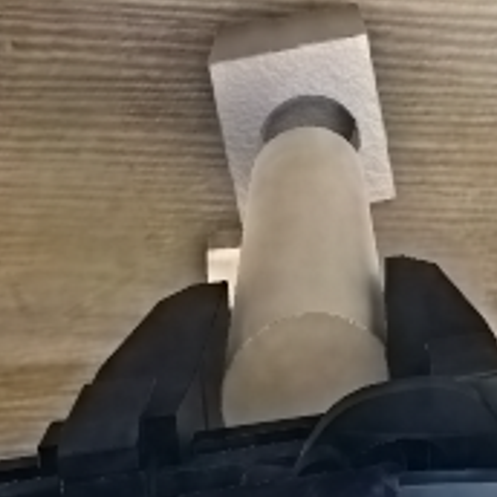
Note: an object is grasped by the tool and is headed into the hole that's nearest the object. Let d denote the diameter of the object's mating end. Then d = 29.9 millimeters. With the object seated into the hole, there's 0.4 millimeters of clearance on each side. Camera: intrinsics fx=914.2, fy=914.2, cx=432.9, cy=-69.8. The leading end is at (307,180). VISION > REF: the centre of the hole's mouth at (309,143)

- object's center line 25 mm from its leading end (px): (307,222)
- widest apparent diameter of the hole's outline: 103 px
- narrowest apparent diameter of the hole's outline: 96 px
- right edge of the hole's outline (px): (360,138)
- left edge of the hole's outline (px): (257,148)
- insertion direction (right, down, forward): [-0.16, -0.13, 0.98]
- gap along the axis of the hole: 33 mm
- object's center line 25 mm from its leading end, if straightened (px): (310,221)
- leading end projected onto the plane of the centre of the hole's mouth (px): (304,136)
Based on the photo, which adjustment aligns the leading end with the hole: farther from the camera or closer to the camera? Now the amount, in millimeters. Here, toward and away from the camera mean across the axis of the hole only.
2 mm farther
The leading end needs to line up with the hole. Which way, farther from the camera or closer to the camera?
farther
